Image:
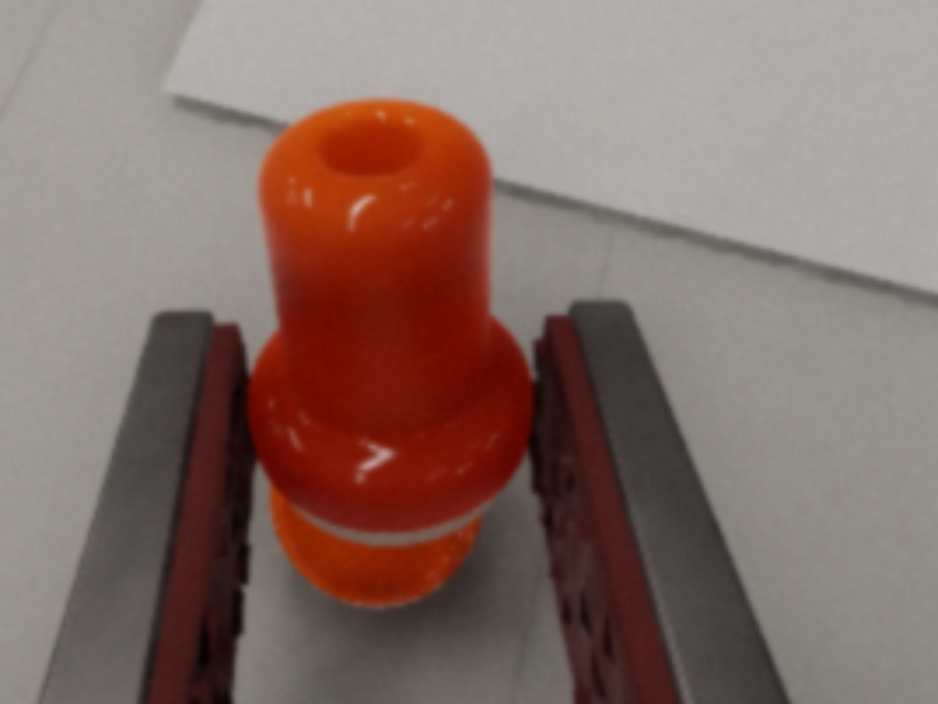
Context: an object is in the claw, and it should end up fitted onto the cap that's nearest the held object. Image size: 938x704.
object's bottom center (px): (393, 454)
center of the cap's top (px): (376, 490)
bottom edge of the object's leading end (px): (391, 553)
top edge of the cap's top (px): (376, 385)
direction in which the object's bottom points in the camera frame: [0.06, 0.77, 0.63]
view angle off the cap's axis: 8.4°
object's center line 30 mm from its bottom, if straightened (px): (395, 371)
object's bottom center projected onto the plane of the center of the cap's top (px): (393, 487)

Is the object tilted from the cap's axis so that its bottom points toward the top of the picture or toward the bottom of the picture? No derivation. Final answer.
down

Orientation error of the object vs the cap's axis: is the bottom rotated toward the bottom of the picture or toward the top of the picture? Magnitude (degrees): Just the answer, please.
down, 28.6°

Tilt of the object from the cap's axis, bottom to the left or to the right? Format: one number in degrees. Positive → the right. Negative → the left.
2.5

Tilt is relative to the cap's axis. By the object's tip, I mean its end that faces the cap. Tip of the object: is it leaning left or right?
Right.
